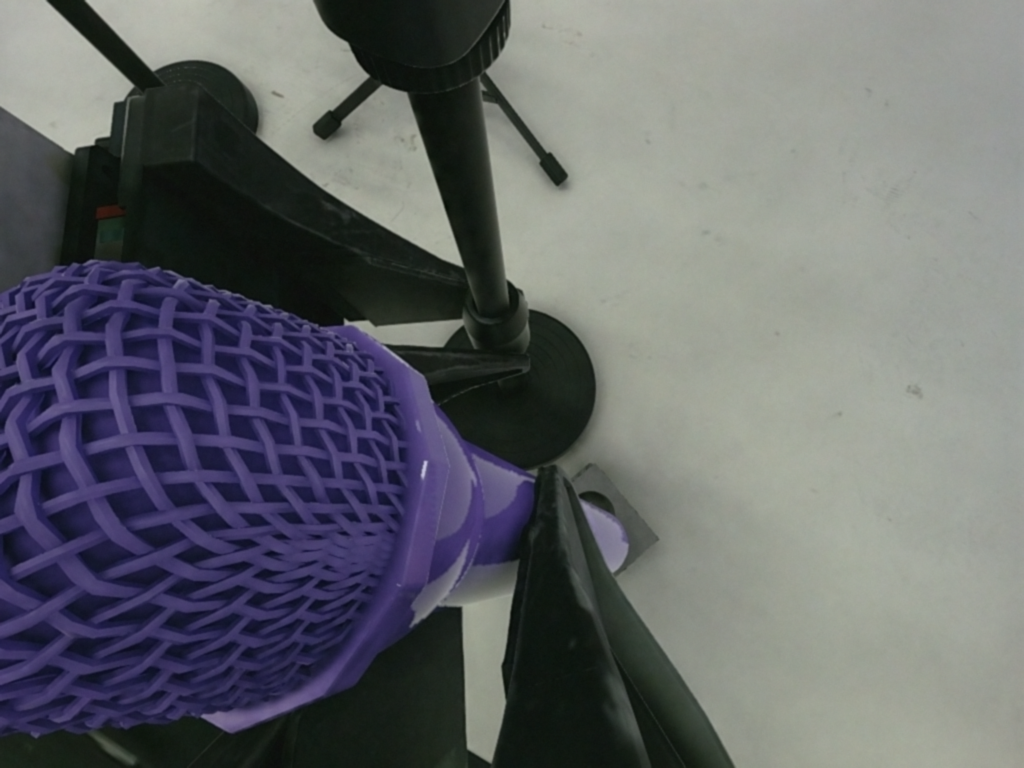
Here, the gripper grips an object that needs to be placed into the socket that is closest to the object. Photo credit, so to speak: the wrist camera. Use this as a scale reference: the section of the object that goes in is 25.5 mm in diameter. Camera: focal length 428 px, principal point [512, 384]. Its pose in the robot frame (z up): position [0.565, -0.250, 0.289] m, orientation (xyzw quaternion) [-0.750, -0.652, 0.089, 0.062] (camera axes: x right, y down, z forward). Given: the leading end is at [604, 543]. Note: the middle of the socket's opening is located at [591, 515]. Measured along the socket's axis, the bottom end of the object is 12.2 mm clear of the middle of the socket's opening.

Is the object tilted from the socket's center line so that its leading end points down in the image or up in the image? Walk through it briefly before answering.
Leading end at [604, 543]
50 mm back along its center line: [579, 539]
If it were straight, that would be at [623, 561]
The difference has a component of 19.9 px up in the image
At about 2.46 px/mm, that's 19.9 / 2.46 = 8.1 mm
Its rear end leans asin(8.1 / 50) = 9° that way, so its leading end points down in the image
So: Down
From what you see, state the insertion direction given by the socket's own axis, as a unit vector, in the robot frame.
[0.00, 0.00, -1.00]
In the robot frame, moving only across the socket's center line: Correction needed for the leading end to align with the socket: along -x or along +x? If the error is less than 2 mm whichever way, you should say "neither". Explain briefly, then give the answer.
Move right ≈ -4.9 mm, along [0.13, 0.99, 0.00]
Move down in the image ≈ -13.6 mm, along [0.99, -0.13, 0.00]
x: -4.9 × 0.13 + -13.6 × 0.99 = -14.1 mm
So: -x
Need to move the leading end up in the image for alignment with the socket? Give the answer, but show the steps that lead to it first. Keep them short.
Leading end at [604, 543], socket at [591, 515]
Gap along the axis ≈ 12.2 mm
Pushed straight in, it lands at [601, 540]
Its miss has a component of 25.0 px down in the image
Scale that way ≈ 1.84 px/mm
Offset = 25.0 / 1.84 = 13.6 mm
So: Yes
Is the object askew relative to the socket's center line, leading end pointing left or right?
Right
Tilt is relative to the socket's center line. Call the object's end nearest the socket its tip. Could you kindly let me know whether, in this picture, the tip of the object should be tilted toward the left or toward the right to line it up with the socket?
The tip should be tilted toward the left.
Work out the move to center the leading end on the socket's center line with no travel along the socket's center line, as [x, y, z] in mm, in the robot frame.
[-14.1, -3.1, 0.0]
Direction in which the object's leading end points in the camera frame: [0.40, 0.35, 0.85]
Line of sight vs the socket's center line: 9°
